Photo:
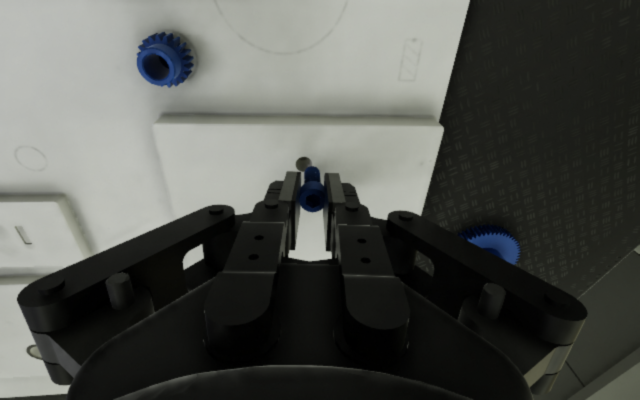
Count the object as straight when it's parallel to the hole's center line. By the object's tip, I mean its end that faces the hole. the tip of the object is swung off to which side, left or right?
right
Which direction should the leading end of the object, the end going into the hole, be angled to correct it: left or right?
left
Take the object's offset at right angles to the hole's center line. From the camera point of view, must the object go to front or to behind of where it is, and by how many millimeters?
To front, 1.8 mm
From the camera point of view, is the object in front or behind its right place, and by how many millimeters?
Behind, 1.8 mm
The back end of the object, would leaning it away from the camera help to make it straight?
Yes
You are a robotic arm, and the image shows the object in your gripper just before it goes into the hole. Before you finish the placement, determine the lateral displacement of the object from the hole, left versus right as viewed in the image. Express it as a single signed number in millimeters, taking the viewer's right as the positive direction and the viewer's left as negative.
+3.8 mm
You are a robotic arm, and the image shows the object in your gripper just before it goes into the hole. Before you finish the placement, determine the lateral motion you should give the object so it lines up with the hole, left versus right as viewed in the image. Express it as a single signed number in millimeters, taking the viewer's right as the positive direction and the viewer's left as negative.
-3.8 mm
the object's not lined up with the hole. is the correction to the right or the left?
to the left
